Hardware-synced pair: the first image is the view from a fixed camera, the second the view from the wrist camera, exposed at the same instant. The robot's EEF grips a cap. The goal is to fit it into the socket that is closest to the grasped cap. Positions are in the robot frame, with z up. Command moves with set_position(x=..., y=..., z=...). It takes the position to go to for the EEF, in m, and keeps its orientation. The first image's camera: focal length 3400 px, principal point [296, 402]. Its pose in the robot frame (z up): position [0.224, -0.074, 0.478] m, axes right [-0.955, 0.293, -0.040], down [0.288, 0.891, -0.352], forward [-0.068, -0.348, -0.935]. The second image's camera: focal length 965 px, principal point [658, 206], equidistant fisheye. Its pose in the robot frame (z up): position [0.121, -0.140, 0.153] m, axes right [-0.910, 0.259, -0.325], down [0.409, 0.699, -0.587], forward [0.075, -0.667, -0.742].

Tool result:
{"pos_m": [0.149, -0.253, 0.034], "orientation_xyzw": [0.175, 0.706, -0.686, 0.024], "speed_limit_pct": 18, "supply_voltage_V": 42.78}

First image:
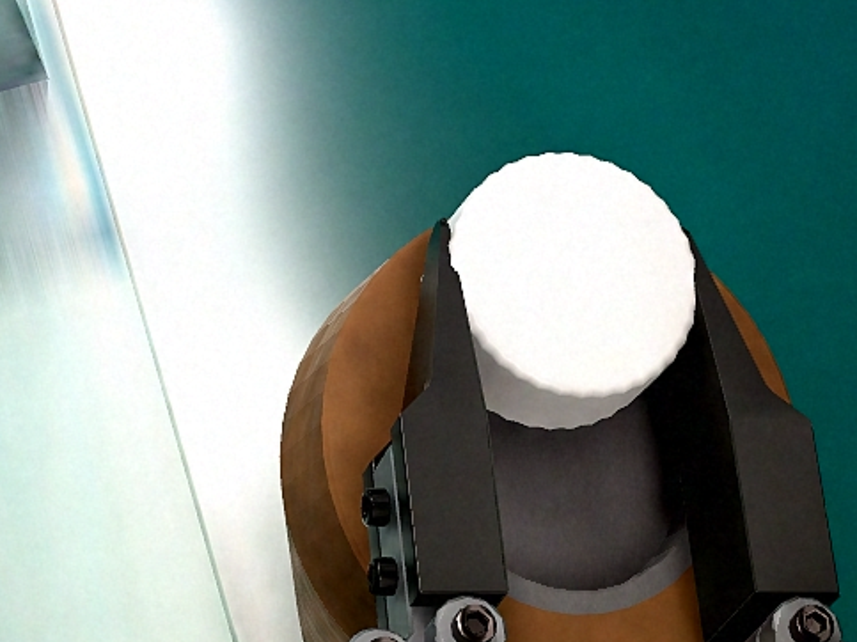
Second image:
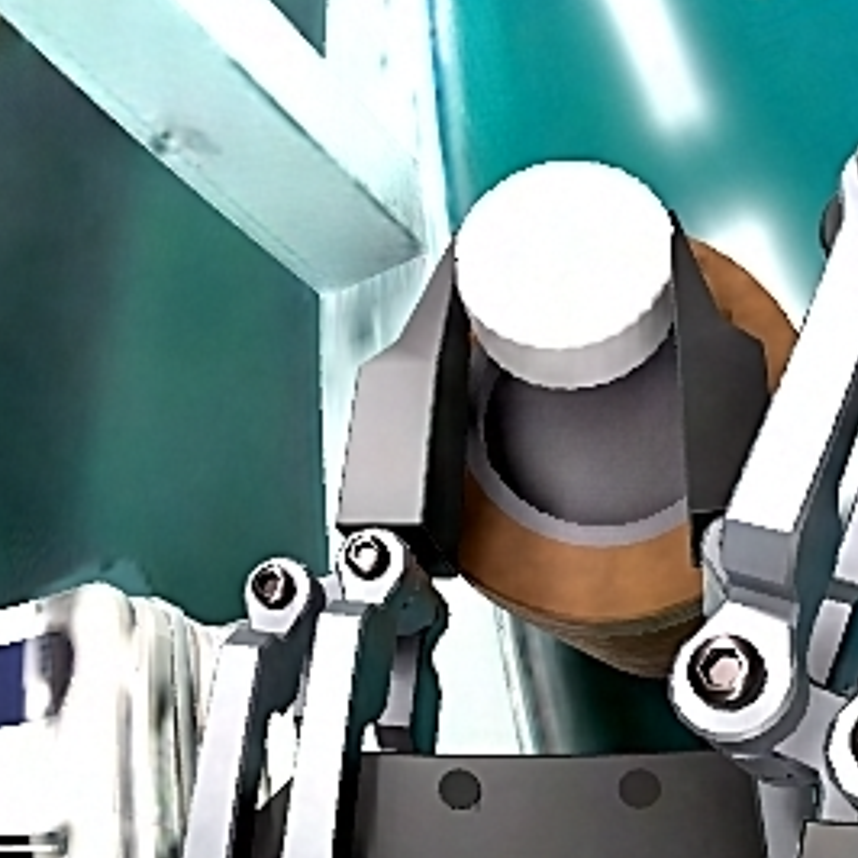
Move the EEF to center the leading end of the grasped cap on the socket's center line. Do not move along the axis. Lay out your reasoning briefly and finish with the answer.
Now at [0.149, -0.253, 0.034]
Move by [0.001, 0.019, -0.003]
x: 0.149 + 0.001 = 0.150
y: -0.253 + 0.019 = -0.234
z: 0.034 - 0.003 = 0.031
=> set_position(x=0.150, y=-0.234, z=0.031)
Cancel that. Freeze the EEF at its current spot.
set_position(x=0.149, y=-0.253, z=0.034)
